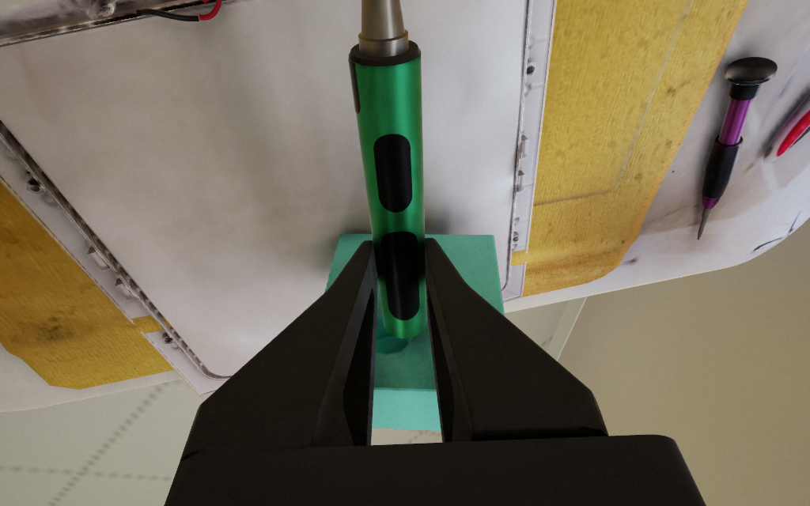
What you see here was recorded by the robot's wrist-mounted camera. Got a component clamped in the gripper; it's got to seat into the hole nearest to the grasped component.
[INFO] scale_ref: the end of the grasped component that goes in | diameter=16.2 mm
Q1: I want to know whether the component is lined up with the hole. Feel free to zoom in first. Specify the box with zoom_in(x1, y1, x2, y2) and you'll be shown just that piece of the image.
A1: zoom_in(310, 200, 540, 430)
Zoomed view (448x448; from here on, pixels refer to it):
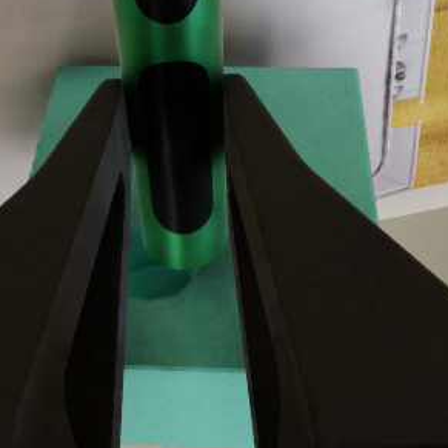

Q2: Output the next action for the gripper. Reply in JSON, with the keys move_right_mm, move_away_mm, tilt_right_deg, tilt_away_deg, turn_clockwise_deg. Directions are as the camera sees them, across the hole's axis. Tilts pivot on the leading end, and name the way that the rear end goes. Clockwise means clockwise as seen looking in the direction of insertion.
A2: {"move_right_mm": -7.0, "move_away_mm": 2.6, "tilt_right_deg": 0, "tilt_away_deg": 0, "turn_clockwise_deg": 0}
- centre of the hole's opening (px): (151, 258)
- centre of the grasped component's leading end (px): (185, 237)
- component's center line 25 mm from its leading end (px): (178, 145)
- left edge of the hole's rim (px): (102, 262)
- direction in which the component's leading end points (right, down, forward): [0.05, 0.73, 0.68]
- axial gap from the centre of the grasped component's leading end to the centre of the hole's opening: 8.9 mm
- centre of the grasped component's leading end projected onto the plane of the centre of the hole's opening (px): (187, 265)
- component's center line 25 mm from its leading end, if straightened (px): (178, 146)
